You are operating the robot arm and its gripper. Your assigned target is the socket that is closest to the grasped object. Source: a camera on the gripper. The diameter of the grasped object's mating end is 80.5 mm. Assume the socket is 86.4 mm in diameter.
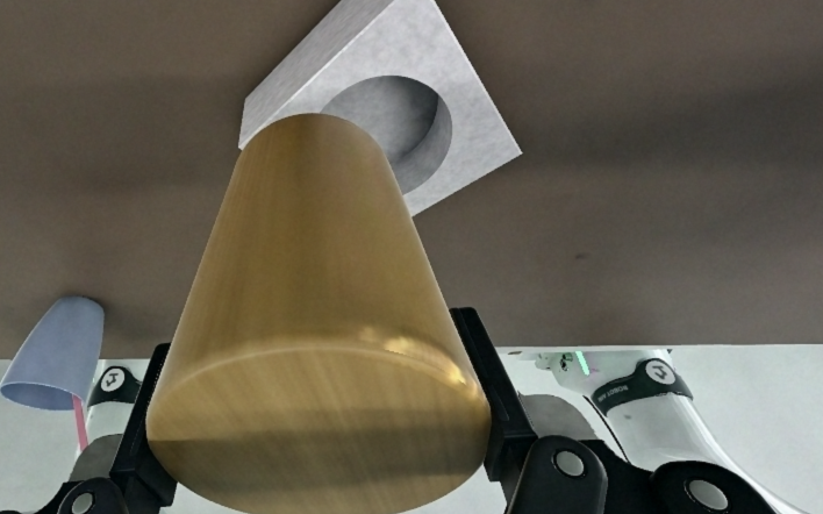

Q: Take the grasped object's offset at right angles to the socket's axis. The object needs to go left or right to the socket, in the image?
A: Right

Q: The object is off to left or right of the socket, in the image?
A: Left

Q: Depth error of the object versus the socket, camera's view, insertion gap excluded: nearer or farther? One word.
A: nearer

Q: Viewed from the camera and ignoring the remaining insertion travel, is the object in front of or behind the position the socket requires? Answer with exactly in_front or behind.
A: in_front

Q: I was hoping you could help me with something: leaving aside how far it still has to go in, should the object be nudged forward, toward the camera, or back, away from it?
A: back

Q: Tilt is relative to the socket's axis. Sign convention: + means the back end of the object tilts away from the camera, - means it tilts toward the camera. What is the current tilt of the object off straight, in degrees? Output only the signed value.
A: -13.5
